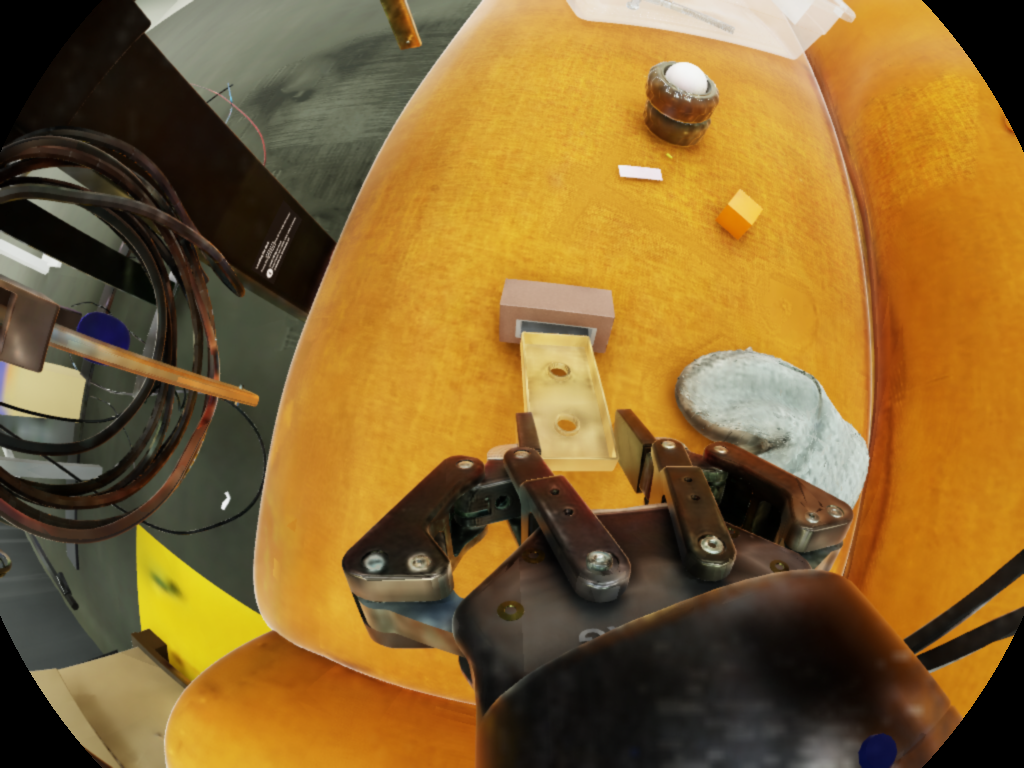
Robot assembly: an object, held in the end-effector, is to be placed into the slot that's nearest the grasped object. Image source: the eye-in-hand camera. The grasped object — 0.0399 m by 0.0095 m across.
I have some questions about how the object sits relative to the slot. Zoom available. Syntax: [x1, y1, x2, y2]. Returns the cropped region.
[420, 290, 680, 550]
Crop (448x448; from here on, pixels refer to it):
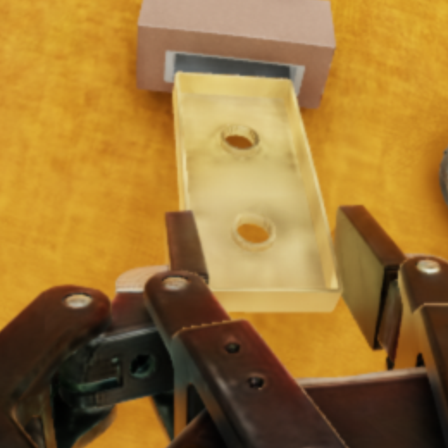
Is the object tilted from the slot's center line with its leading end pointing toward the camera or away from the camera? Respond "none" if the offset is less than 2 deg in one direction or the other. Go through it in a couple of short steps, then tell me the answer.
Leading end at x=232, y=85
50 mm back along its center line: x=249, y=194
If it were straight, that would be at x=224, y=201
The difference has a component of 7.1 px toward the camera
At about 2.19 px/mm, that's 7.1 / 2.19 = 3.2 mm
Its tail end leans asin(3.2 / 50) = 4° that way, so its leading end points away from the camera
=> Away
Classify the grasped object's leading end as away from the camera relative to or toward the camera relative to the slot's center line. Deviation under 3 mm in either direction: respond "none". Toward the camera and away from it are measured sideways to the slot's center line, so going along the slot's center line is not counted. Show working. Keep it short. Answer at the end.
Leading end at x=232, y=85, slot at x=233, y=73
Gap along the axis ≈ 8.3 mm
Pushed straight in, it lands at x=233, y=69
Its miss has a component of 3.7 px toward the camera
Scale that way ≈ 2.18 px/mm
Offset = 3.7 / 2.18 = 1.7 mm
=> none
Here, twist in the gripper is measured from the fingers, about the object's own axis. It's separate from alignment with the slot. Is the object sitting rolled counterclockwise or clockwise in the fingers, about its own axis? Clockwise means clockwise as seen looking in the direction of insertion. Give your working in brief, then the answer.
Across its leading end, its midline runs from x=173, y=82 to x=288, y=89
Square in the fingers, that would run from x=173, y=85 to x=289, y=86
So it's rolled about 4° clockwise
=> Clockwise
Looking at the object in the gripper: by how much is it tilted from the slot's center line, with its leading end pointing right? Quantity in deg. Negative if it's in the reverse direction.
-8
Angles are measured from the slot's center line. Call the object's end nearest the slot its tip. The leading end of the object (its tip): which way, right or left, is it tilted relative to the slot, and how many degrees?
Left, 8°
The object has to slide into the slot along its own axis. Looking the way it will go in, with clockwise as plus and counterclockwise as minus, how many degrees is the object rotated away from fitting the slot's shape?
+3°
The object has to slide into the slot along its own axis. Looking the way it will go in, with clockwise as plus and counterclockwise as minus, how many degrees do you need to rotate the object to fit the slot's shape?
-3°
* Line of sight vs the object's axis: 38 deg
